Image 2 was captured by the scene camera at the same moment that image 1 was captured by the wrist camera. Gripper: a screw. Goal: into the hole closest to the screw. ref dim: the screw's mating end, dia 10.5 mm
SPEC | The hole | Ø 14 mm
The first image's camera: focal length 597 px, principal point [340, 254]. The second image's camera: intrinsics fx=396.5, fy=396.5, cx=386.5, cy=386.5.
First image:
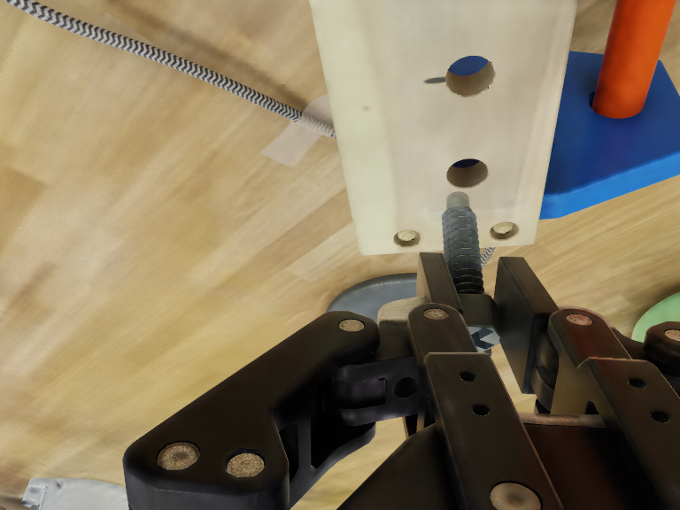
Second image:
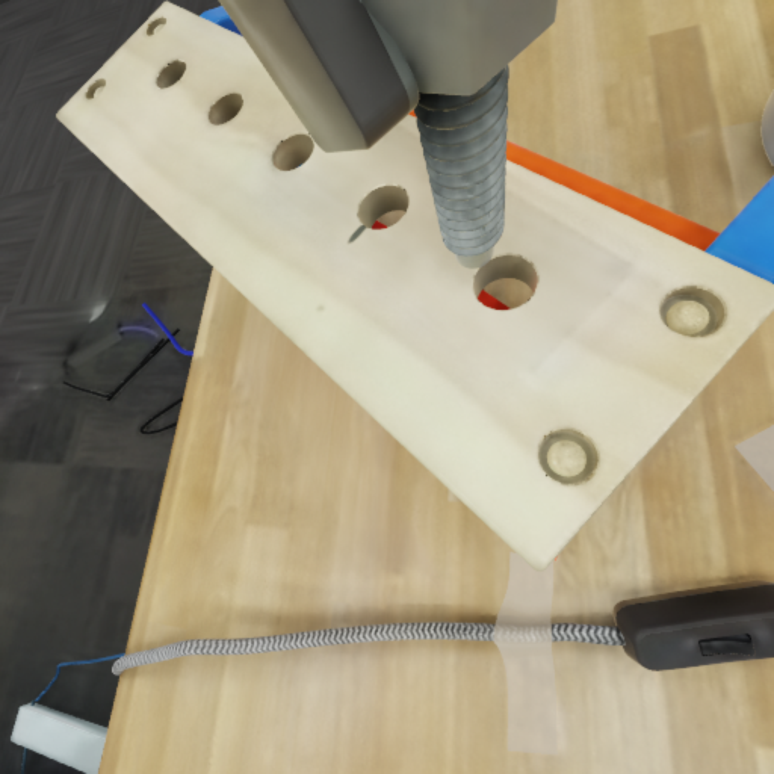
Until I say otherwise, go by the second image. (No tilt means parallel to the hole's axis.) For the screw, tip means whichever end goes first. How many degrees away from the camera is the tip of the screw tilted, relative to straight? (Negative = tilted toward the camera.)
3°
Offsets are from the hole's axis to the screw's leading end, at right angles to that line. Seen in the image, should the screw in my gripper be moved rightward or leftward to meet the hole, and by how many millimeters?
Rightward, 5.7 mm
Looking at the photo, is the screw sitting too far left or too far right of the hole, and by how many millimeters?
Too far left, 5.7 mm
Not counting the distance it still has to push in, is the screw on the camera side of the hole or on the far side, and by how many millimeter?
On the camera side, 1.1 mm.
